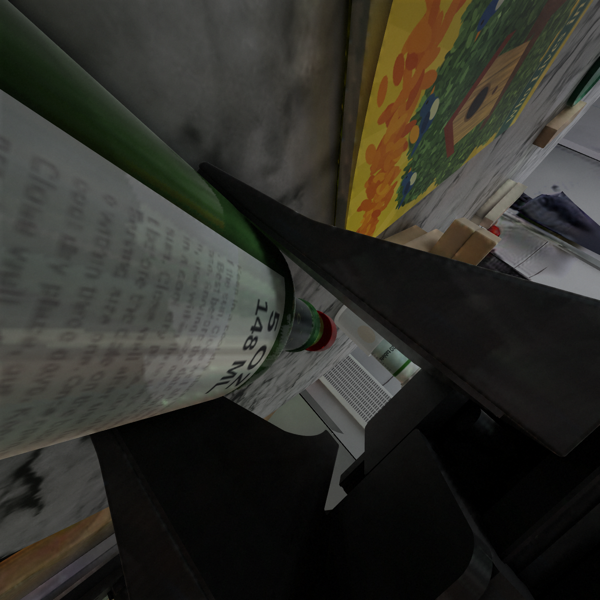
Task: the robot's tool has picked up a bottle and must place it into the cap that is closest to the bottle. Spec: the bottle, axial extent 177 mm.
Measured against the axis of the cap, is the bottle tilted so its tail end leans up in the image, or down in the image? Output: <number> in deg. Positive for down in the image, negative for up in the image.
1.3

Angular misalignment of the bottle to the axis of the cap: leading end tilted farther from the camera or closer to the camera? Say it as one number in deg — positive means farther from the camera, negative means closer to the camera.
0.8

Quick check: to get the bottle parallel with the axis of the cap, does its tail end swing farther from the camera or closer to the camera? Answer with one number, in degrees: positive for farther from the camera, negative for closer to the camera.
0.8

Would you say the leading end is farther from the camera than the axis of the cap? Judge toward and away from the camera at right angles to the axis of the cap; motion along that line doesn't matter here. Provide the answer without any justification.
Yes

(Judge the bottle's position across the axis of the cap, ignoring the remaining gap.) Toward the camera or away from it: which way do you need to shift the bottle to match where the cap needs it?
Toward
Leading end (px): (304, 327)
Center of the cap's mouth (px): (311, 330)
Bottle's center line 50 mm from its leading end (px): (264, 317)
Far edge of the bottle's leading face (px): (286, 321)
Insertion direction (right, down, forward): [0.33, 0.20, 0.92]
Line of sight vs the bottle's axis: 18.4 degrees
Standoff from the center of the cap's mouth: 3.0 mm
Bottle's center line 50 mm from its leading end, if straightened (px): (263, 314)
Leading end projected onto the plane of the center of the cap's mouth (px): (306, 327)
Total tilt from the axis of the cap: 1.5 degrees
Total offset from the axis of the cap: 3.8 mm
